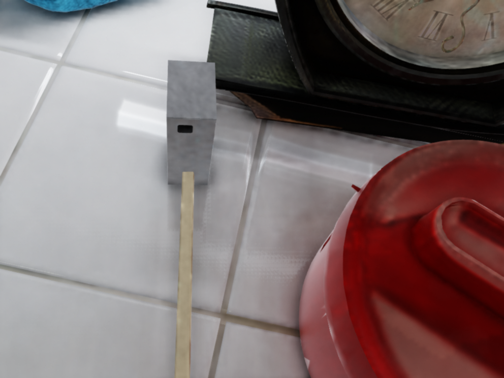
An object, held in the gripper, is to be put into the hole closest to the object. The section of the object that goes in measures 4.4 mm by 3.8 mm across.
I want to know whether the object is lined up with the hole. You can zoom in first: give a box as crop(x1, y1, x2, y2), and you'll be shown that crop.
crop(110, 120, 270, 280)
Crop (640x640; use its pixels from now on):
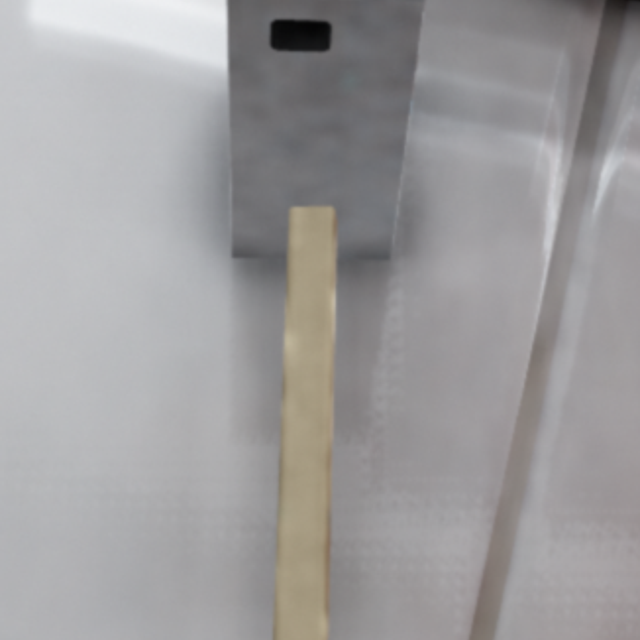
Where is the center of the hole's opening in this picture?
x=300, y=35
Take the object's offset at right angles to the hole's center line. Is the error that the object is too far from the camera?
Yes
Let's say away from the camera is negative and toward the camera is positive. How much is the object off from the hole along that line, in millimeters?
-4 mm
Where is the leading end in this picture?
x=313, y=216
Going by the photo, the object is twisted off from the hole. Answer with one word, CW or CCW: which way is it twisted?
CCW
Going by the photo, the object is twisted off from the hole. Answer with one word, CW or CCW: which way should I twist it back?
CW
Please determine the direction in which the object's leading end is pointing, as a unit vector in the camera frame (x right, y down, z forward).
[-0.04, -0.87, 0.49]
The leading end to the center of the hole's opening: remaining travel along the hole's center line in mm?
18 mm
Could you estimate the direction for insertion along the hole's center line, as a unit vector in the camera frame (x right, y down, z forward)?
[-0.06, -0.88, 0.46]
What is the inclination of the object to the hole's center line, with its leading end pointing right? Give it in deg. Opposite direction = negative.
+1
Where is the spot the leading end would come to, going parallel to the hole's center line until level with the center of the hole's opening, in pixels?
x=313, y=61
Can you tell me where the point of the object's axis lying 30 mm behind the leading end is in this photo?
x=304, y=506
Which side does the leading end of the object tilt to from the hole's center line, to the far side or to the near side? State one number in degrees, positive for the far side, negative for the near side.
+2
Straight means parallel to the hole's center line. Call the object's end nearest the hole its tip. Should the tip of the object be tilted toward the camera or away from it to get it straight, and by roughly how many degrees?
Toward the camera, 2°
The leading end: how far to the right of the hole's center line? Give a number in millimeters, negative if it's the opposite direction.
+1
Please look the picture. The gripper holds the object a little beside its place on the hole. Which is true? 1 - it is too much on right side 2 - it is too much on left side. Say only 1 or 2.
1
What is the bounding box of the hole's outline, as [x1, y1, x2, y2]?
[269, 19, 332, 52]
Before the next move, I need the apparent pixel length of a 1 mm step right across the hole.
10.2
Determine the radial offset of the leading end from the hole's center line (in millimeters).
5 mm
